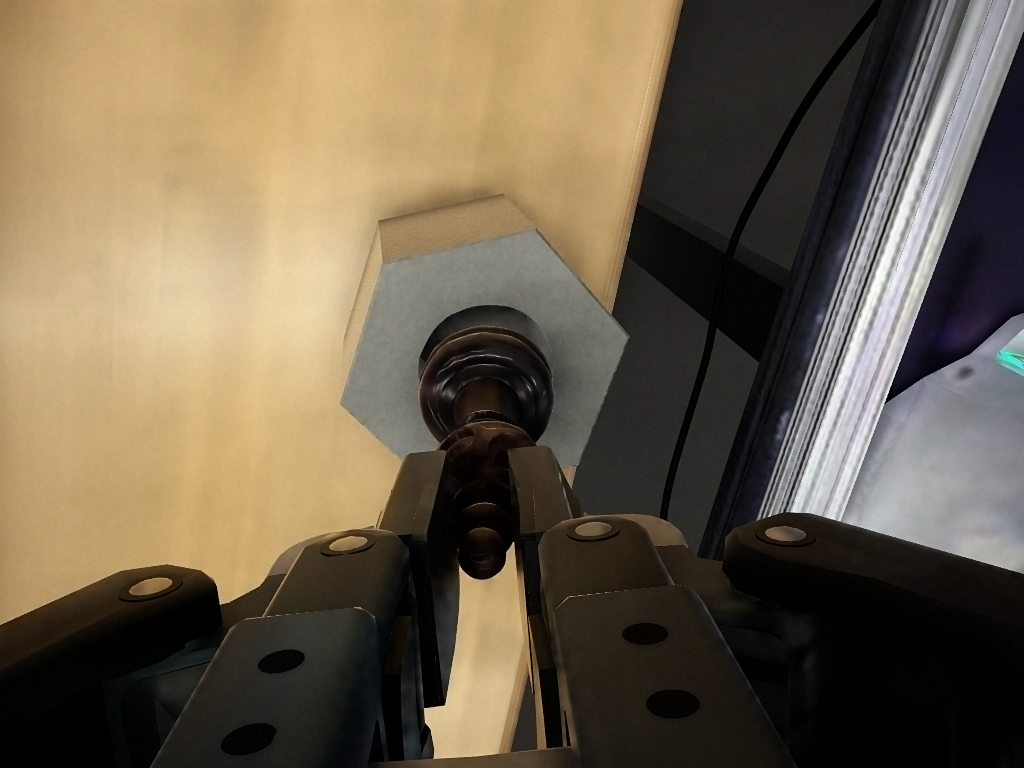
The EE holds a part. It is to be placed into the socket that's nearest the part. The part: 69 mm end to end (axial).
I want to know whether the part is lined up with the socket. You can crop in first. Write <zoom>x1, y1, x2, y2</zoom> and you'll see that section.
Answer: <zoom>240, 230, 680, 670</zoom>
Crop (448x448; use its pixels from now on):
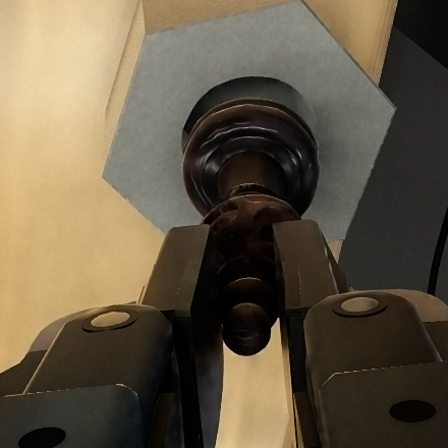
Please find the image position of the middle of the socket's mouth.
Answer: [251, 143]
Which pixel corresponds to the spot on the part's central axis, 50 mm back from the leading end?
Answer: [249, 276]
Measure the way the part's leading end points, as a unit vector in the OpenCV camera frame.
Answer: [-0.02, -0.37, 0.93]
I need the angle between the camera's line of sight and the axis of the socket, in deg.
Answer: 21°
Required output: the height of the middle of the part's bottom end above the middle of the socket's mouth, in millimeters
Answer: 16.7 mm
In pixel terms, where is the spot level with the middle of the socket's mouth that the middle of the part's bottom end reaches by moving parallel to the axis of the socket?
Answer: [241, 133]
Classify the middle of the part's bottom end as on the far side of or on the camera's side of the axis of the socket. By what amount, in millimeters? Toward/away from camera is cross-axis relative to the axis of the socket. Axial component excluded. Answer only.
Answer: Camera's side, 3.0 mm
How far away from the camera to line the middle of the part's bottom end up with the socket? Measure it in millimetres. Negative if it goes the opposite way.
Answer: 3.0
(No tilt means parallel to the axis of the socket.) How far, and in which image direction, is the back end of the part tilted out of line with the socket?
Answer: 8° to the left
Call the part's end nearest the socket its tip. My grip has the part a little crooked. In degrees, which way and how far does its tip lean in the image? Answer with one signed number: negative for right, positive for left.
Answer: -8°
